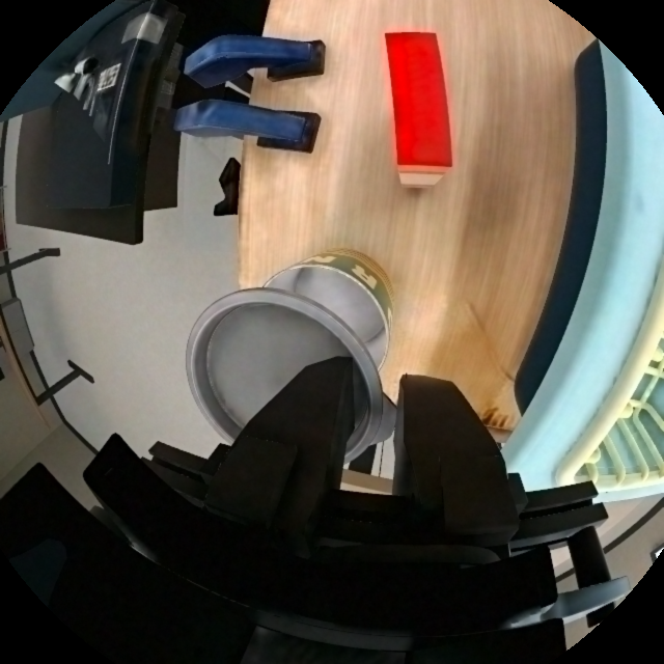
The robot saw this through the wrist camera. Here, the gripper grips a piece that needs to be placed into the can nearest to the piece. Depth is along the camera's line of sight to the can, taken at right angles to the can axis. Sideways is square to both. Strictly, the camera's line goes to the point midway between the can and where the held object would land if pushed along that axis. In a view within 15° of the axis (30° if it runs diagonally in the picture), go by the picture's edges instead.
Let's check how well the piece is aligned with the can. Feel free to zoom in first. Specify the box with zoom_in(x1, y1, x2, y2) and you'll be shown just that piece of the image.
zoom_in(190, 230, 460, 500)
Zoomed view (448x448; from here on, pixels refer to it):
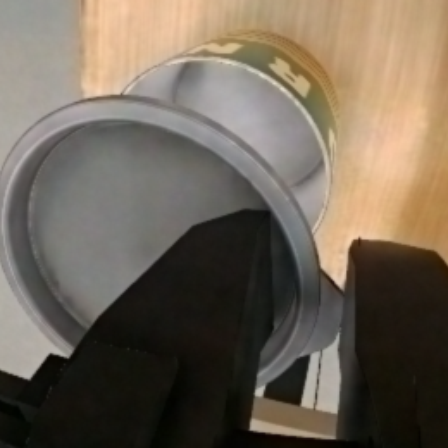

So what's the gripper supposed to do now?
Tilt the piece's rear end 6 degrees away from the viewer, pivoting on its leading end. Then slide it straight in.
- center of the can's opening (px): x=208, y=176
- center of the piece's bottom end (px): x=152, y=255
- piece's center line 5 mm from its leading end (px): x=142, y=269
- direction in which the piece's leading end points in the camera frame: [0.21, -0.35, 0.91]
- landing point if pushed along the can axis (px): x=209, y=176
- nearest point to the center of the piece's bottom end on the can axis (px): x=151, y=256
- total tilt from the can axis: 6 degrees
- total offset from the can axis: 0.2 mm
